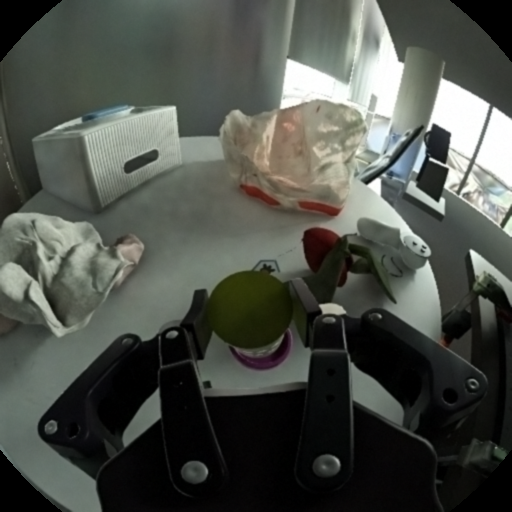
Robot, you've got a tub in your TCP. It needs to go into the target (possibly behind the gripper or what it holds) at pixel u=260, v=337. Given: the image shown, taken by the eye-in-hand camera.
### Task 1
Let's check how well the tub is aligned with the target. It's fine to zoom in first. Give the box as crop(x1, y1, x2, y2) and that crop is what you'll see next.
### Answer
crop(200, 250, 330, 380)
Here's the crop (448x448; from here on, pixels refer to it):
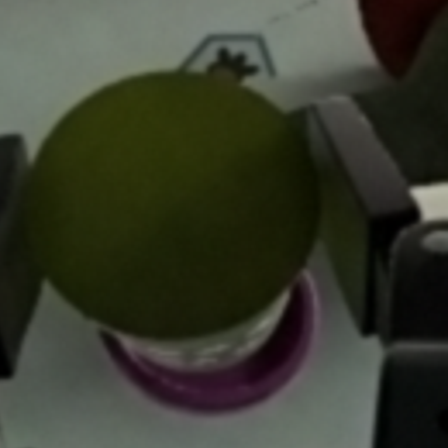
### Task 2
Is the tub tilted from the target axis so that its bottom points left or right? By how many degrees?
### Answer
Right, 6 degrees
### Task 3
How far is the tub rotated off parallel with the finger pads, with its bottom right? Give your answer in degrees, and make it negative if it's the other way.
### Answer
0
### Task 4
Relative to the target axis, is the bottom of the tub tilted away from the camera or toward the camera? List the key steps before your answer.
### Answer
Bottom at (196, 289)
30 mm back along its center line: (189, 238)
If it were straight, that would be at (214, 217)
The difference has a component of 24.8 px toward the camera
At about 4.73 px/mm, that's 24.8 / 4.73 = 5.2 mm
Its upper end leans asin(5.2 / 30) = 10° that way, so its bottom points away from the camera
Answer: Away
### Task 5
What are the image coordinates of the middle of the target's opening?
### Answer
(208, 302)
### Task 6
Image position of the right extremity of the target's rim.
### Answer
(302, 325)
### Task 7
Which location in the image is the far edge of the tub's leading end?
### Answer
(216, 212)
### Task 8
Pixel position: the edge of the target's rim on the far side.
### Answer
(229, 224)
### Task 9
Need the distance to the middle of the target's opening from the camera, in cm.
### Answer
17.1 cm
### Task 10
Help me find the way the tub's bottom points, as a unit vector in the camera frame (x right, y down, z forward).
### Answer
[0.04, 0.62, 0.79]
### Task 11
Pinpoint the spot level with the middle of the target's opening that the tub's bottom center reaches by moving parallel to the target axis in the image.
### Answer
(192, 302)
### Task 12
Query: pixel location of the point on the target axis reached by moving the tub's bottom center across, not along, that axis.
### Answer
(212, 288)
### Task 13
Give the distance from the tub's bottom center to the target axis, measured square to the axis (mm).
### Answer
3.5 mm
